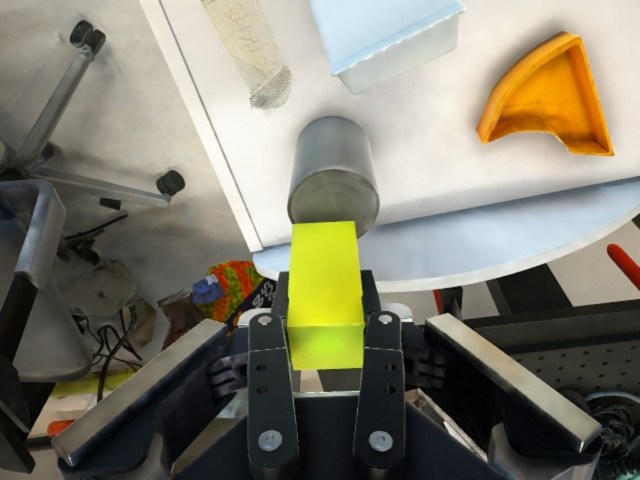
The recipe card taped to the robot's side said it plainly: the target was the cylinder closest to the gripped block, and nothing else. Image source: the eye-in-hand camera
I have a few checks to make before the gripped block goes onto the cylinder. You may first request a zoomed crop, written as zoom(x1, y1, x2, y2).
zoom(190, 110, 490, 410)
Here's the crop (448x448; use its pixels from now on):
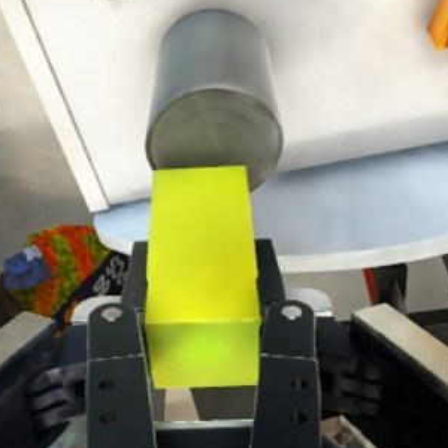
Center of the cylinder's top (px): x=214, y=147
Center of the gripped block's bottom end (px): x=201, y=201
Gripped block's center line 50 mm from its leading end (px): x=204, y=322
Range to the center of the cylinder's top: 20.6 cm
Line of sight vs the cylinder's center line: 33°
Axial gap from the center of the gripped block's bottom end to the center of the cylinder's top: 2.8 mm
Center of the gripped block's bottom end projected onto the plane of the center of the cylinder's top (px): x=201, y=195
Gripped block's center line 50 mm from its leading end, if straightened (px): x=200, y=315

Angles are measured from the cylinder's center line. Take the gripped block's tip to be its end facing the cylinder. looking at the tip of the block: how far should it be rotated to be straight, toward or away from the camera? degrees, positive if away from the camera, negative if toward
+3°

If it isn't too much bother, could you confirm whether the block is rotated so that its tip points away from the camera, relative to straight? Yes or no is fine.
No

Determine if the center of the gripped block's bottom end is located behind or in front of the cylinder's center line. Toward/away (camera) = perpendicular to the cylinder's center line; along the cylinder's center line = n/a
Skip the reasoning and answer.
Behind

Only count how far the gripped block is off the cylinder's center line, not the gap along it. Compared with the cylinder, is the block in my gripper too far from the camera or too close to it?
It's too far from the camera.

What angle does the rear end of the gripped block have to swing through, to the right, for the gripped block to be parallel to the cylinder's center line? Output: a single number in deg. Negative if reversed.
-1
